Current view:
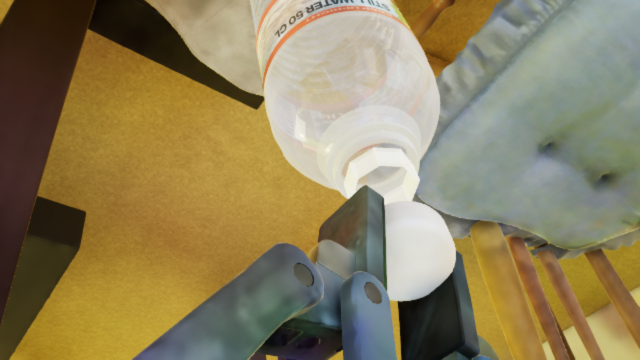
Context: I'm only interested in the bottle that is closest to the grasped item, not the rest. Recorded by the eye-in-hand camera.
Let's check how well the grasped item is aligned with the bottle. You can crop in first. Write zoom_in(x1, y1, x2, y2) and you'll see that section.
zoom_in(280, 120, 490, 330)
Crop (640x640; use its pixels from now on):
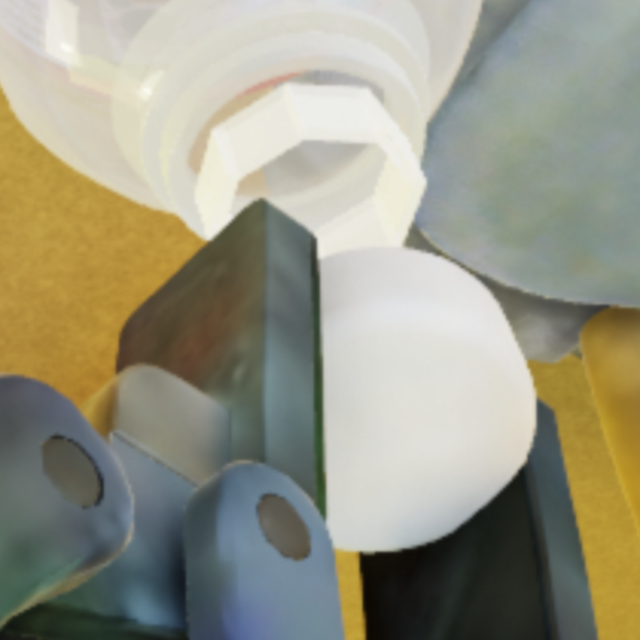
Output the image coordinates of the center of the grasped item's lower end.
(366, 373)
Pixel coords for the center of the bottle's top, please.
(316, 211)
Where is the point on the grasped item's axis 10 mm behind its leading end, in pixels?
(388, 434)
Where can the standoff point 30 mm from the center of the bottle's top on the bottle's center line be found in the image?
(399, 434)
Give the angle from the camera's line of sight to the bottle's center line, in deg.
45
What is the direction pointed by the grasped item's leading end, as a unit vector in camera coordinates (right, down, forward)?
[-0.07, -0.45, 0.89]
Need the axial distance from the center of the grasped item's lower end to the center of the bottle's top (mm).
18.8
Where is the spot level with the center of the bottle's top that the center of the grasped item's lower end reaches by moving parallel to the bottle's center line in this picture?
(318, 240)
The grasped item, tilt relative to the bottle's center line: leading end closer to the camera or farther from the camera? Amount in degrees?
15° farther
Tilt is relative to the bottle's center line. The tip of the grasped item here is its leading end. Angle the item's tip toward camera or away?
toward
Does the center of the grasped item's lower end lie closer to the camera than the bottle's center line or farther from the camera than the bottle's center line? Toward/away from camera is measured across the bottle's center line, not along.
Farther
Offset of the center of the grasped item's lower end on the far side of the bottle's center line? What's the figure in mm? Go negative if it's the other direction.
4.0
